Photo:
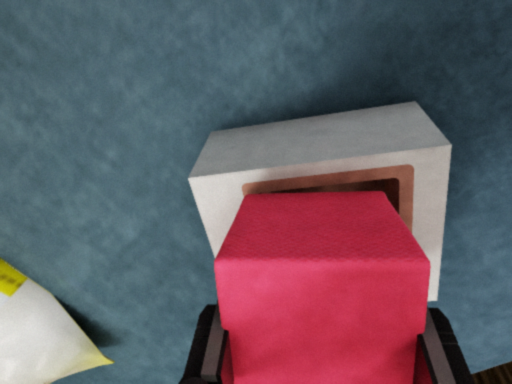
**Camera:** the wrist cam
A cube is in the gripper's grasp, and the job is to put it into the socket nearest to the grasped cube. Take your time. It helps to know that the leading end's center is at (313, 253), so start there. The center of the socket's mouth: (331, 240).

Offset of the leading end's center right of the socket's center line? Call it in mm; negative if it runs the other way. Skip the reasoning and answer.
-9.9
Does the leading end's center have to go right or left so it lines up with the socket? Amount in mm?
9.9 mm right
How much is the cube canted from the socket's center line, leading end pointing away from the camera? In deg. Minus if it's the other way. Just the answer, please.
13.6
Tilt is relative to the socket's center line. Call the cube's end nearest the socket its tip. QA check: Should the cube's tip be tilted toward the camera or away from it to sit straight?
The tip should be tilted 13.6° toward the camera.
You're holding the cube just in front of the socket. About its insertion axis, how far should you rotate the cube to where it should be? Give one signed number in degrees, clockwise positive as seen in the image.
-6.0°
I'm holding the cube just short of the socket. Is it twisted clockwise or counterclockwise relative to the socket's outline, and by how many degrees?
Clockwise, 6.0 degrees.
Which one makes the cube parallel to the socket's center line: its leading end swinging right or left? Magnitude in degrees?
1.1° right
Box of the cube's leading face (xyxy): [244, 189, 384, 308]
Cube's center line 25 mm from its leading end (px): (315, 278)
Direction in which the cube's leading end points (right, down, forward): [0.12, -0.32, 0.94]
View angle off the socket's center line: 40.3°
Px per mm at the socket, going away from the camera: 1.4
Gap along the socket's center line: 9.4 mm
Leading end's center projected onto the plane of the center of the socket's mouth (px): (313, 241)
